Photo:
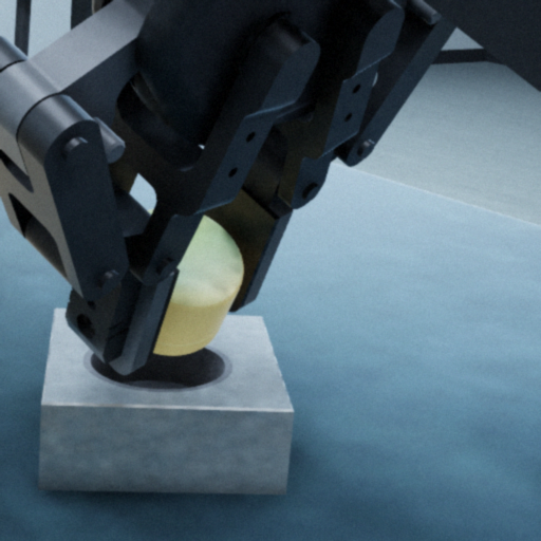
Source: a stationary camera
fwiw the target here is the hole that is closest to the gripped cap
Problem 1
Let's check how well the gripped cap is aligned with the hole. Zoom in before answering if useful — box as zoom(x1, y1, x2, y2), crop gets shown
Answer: zoom(50, 170, 300, 420)
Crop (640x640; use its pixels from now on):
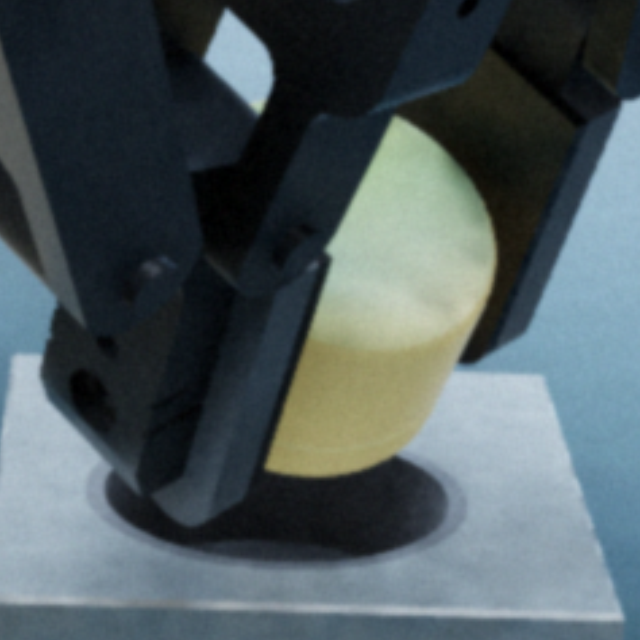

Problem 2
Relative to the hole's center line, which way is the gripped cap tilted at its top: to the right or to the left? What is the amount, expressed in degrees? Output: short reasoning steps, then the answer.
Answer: Bottom at [287, 342]
20 mm back along its center line: [344, 222]
If it were straight, that would be at [299, 149]
The difference has a component of 49.1 px to the right
At about 10.36 px/mm, that's 49.1 / 10.36 = 4.7 mm
Its top leans asin(4.7 / 20) = 14° that way, so its bottom points to the left
So: Right, 14 degrees

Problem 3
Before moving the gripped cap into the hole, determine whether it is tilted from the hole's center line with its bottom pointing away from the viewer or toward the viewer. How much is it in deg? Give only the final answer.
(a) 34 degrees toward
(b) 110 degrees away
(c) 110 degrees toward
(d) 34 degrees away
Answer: d

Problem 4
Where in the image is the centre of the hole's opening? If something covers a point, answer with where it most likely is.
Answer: [277, 493]

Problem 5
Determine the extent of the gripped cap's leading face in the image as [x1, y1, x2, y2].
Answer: [130, 214, 439, 478]

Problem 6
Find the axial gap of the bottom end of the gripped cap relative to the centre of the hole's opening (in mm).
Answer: 16.5 mm

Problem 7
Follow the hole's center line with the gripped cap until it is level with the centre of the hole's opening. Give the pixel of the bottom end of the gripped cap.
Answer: [277, 495]

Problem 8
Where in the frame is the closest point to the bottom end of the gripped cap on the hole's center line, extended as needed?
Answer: [287, 340]
